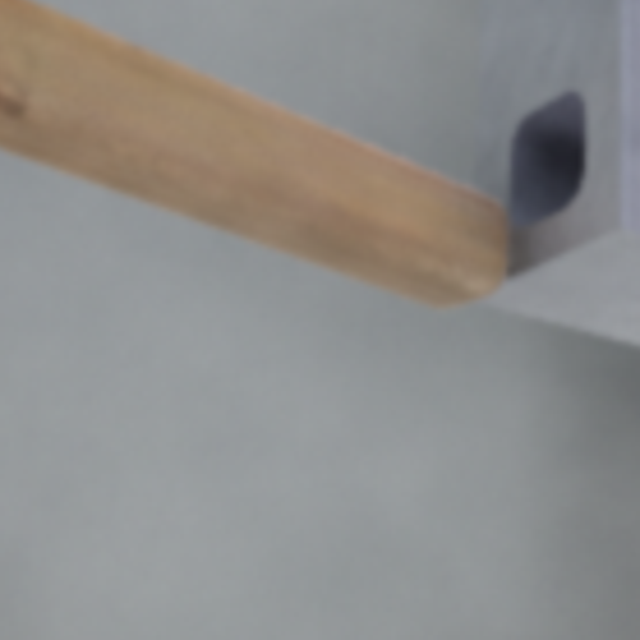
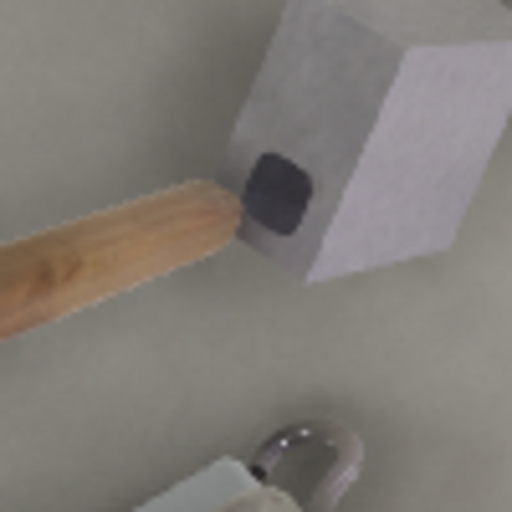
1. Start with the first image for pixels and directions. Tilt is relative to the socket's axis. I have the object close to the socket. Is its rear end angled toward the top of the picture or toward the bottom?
Top
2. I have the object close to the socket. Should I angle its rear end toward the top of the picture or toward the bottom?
Bottom
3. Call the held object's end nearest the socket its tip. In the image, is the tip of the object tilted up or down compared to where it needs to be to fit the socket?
down
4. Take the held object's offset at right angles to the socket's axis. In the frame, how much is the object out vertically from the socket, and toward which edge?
7.8 mm, toward the bottom edge
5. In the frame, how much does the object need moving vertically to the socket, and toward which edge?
7.8 mm, toward the top edge
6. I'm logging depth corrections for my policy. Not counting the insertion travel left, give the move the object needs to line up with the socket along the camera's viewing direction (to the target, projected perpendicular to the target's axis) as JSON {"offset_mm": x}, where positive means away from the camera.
{"offset_mm": -2.8}
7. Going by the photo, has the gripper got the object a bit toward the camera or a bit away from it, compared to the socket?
A bit away from the camera, 2.8 mm.
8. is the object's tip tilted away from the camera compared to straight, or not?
yes
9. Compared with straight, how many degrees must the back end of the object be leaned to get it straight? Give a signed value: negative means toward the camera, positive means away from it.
+7.9°
